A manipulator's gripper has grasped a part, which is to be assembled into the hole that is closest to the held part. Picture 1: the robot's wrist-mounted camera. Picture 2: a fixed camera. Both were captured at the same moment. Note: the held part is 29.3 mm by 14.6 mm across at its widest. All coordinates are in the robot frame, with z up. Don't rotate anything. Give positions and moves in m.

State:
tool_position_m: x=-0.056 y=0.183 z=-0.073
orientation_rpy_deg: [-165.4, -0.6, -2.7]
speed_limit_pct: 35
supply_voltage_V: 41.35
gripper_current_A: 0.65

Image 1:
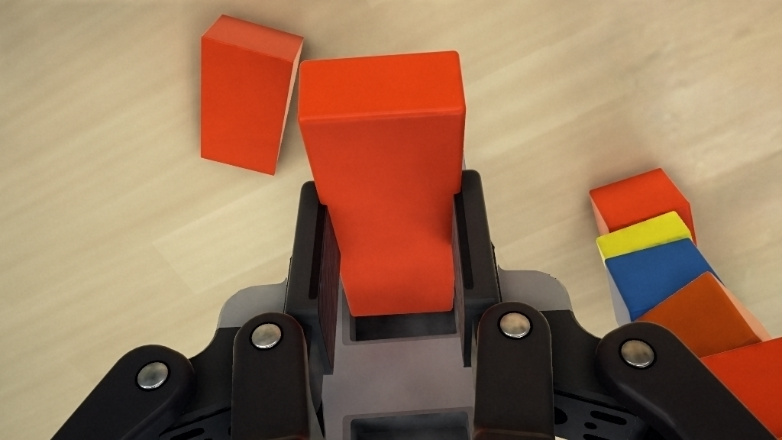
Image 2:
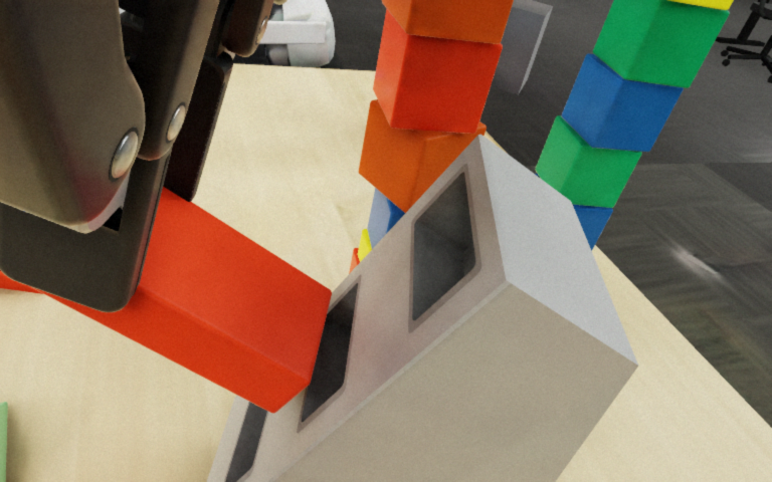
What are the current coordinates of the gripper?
x=-0.056 y=0.183 z=-0.073
